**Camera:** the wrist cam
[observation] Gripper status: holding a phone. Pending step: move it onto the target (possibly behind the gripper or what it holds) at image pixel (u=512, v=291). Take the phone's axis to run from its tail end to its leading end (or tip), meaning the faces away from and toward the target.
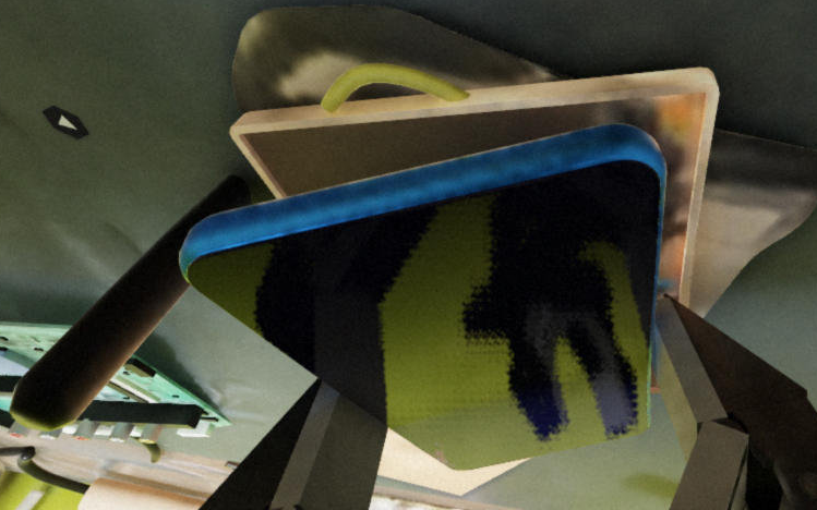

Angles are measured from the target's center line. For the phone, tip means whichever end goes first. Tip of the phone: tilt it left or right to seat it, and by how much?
Right by 14°

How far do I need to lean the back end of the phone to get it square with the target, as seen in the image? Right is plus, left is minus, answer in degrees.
-14°

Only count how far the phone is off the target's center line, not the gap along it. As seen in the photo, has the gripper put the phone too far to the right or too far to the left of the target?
It has put it too far to the right.

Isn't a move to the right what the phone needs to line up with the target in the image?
No

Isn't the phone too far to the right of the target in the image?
Yes

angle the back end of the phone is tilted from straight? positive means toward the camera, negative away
-2°
